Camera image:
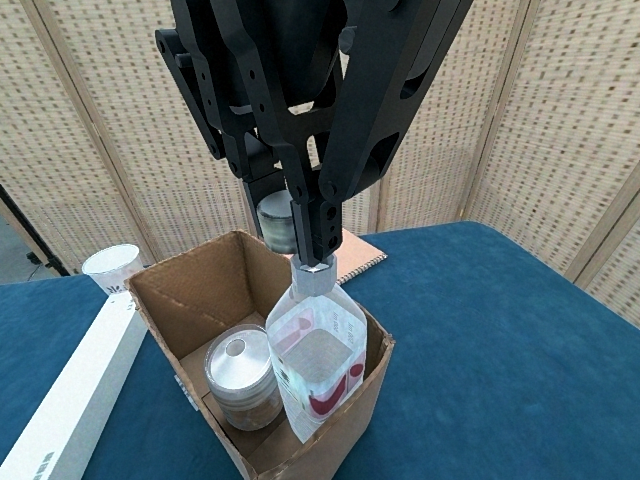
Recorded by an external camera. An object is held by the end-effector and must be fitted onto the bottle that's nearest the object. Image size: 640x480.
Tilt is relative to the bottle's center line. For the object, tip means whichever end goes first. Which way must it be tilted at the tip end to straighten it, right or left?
left

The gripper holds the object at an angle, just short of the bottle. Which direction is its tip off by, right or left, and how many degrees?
Right, 3 degrees

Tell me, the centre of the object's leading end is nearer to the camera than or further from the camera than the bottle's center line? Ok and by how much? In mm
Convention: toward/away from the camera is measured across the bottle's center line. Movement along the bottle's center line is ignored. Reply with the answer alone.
Further, 6.2 mm

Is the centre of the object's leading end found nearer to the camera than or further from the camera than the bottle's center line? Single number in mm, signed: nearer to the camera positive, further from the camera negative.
-6.2

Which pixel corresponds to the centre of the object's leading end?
(293, 235)

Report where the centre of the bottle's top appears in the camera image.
(313, 257)

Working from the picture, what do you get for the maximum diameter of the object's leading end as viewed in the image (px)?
59 px

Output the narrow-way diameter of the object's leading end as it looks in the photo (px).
34 px

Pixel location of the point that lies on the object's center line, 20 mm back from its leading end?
(287, 204)

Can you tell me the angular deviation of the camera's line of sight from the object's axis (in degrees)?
55°

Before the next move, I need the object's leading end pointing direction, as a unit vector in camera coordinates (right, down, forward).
[0.09, 0.79, 0.60]

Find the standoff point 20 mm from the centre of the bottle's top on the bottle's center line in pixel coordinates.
(311, 227)

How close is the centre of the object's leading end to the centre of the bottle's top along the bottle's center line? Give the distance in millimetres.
11.8 mm

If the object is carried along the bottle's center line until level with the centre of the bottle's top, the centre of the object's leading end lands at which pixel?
(295, 252)

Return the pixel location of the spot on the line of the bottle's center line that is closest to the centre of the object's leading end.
(312, 240)

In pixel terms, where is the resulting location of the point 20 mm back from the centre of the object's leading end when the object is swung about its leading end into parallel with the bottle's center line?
(289, 203)
